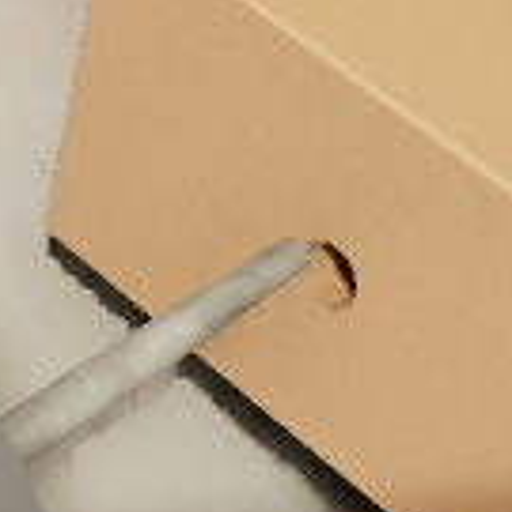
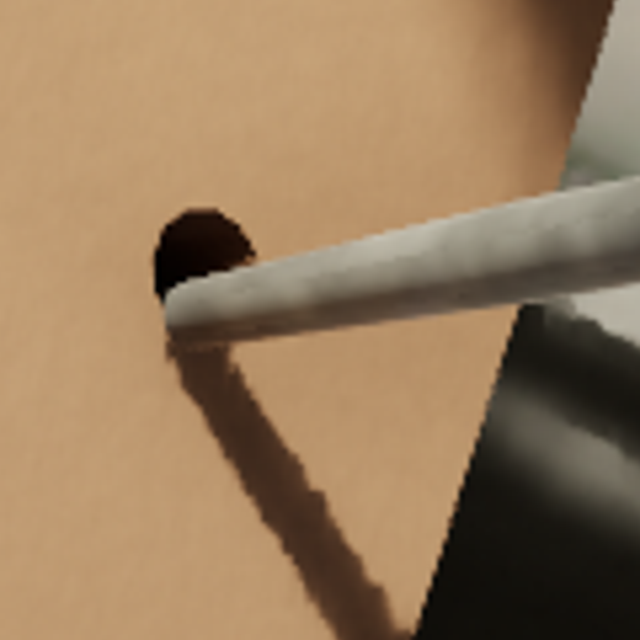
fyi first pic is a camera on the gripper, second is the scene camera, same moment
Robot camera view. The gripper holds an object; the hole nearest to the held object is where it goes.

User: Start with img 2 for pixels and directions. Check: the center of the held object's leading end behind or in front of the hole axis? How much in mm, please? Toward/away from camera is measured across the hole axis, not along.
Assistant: 2.3 mm in front
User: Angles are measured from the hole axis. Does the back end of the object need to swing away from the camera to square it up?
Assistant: No
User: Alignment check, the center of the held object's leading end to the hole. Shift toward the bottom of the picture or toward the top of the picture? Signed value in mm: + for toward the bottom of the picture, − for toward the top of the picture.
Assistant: -1.6
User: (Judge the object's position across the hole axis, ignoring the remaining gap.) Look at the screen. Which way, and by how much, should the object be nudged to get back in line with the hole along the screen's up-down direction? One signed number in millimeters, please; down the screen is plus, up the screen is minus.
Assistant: -1.6 mm
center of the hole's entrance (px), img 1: (326, 276)
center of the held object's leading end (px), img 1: (294, 253)
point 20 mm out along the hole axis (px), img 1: (137, 381)
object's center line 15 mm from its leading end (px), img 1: (156, 345)
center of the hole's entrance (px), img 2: (207, 274)
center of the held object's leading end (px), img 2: (188, 316)
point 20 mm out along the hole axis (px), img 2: (499, 210)
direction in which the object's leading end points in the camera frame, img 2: [-0.61, 0.21, 0.76]
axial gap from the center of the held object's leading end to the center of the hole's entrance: 1.0 mm
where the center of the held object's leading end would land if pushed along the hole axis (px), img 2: (174, 319)
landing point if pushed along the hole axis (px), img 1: (304, 248)
